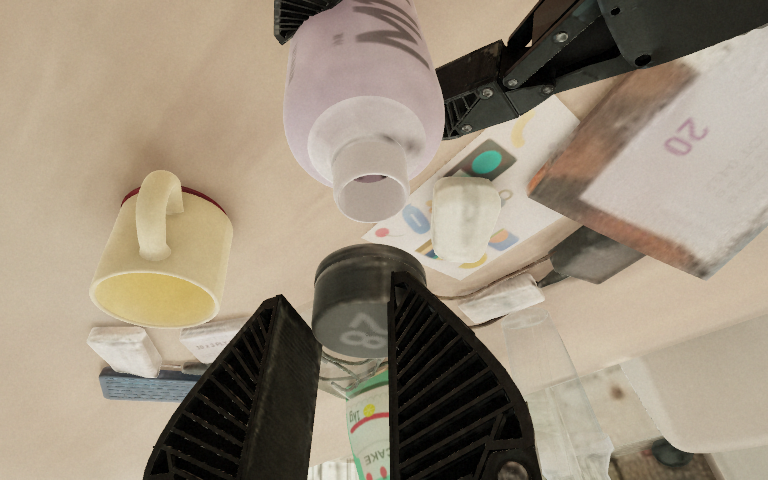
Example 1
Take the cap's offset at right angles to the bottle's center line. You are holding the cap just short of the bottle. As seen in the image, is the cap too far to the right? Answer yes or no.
No
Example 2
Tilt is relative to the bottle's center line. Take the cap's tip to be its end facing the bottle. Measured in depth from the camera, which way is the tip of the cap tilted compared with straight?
Away from the camera
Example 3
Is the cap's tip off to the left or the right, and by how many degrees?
The right, 4°
